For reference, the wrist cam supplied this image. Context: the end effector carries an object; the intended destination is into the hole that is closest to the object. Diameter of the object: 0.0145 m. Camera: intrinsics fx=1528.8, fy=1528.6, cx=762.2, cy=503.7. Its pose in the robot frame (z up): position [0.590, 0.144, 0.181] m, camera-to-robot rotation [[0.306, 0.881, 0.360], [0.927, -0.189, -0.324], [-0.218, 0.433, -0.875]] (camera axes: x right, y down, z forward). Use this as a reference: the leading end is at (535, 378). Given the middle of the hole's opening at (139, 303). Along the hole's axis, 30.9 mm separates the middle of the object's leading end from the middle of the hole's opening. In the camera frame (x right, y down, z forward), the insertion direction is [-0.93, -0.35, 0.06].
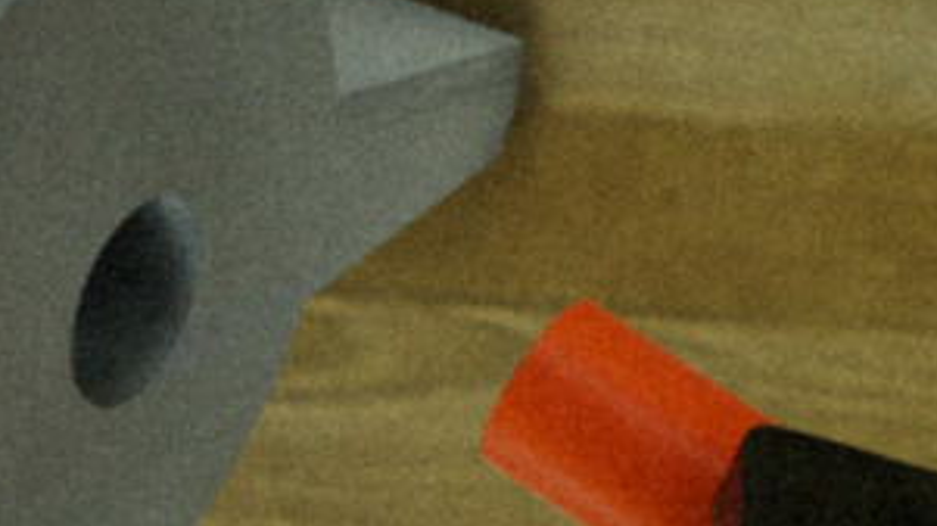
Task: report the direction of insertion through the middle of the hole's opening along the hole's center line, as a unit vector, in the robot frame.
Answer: [-0.58, -0.82, 0.00]
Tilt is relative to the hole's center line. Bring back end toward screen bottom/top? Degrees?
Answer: Toward screen top, 12.6°
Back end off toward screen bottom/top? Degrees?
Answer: Toward screen bottom, 12.6°
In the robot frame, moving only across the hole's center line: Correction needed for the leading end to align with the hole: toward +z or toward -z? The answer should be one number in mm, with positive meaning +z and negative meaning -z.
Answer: 3
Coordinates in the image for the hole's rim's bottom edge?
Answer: (100, 407)
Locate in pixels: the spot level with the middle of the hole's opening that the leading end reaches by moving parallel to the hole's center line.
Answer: (163, 238)
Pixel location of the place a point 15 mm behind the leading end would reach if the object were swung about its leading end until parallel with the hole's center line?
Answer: (720, 448)
